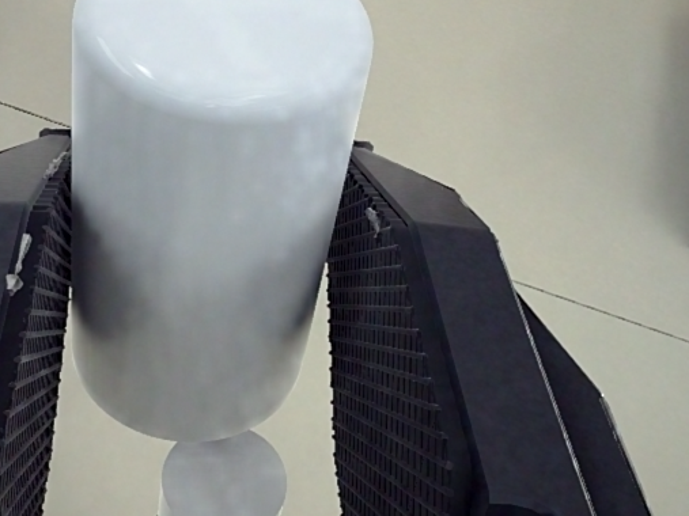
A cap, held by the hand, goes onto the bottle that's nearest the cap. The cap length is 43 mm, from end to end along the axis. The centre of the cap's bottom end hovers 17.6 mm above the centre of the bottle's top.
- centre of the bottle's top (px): (225, 475)
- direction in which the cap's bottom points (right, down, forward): [-0.12, 0.71, 0.69]
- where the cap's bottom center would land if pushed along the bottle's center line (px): (178, 432)
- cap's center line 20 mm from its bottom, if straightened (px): (203, 214)
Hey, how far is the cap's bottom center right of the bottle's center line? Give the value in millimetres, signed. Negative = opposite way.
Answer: -6.0
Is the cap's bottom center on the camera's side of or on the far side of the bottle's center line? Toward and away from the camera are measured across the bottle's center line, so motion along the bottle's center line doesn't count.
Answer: far side
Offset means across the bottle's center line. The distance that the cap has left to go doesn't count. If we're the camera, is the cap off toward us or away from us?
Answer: away from us
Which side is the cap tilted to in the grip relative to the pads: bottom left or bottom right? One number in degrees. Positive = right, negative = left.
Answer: 1
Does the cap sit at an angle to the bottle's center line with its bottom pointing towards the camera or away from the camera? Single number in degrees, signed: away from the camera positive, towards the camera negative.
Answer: -1
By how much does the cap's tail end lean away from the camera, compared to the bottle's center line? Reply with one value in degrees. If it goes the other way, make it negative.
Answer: 1
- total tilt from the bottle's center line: 1°
